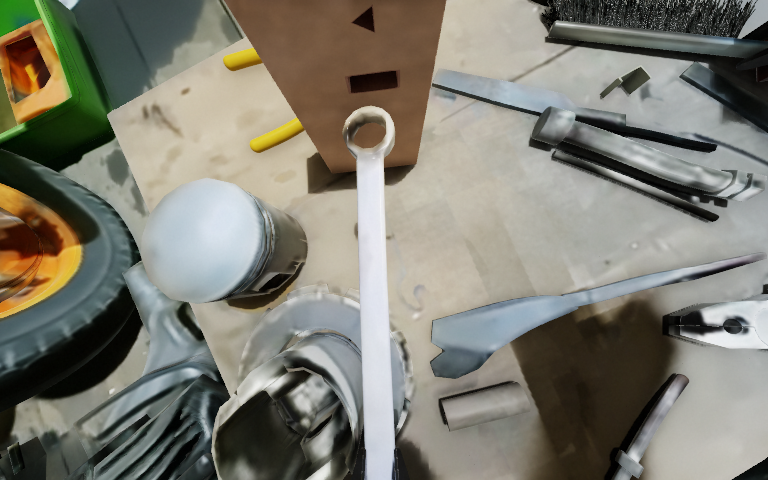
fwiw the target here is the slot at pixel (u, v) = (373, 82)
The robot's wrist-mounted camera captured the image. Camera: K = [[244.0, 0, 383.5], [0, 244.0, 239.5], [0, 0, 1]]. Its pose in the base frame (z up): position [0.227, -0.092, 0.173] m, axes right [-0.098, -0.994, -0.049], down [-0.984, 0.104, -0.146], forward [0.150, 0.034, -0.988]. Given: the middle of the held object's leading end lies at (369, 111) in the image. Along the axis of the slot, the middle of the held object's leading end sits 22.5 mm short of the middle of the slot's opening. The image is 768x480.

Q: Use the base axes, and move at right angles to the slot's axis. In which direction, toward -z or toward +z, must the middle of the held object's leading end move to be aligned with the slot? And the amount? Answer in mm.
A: 13.8 mm -z
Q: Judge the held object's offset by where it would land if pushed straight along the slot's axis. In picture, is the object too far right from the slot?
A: No
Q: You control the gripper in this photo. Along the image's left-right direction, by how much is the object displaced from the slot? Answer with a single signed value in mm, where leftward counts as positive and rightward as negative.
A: +2.6 mm
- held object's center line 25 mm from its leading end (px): (371, 185)
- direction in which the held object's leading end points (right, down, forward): [-0.03, -1.00, 0.09]
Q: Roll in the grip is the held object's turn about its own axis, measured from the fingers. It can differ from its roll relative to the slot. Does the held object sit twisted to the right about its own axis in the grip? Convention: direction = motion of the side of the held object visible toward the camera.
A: no
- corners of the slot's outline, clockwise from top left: (347, 76), (397, 70), (397, 87), (351, 93)
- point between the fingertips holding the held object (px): (380, 446)
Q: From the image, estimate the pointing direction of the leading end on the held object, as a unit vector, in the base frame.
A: [1.00, -0.07, 0.05]
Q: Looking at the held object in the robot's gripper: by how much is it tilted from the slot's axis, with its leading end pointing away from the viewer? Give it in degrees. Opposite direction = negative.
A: -3
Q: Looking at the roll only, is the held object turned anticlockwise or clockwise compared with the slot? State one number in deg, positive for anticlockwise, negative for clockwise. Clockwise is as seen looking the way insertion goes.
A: +4
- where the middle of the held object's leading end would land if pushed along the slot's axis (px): (363, 51)
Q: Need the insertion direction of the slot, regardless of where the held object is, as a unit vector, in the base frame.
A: [1.00, 0.00, 0.00]
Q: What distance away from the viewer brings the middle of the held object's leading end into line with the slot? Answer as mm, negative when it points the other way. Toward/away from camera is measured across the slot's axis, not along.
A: +13.7
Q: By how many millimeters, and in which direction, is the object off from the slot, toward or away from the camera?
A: 13.7 mm toward the camera
